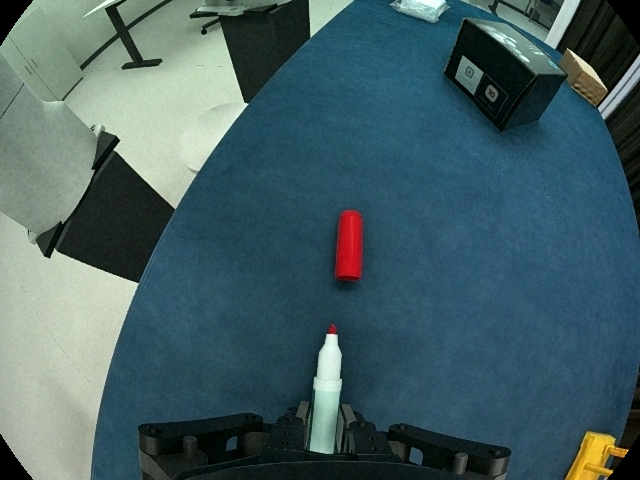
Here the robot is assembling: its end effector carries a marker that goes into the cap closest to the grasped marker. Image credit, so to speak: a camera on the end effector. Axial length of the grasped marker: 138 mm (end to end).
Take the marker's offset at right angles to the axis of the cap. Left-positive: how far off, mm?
7.5 mm
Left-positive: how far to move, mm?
-7.5 mm
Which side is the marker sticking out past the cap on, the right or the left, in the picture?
left
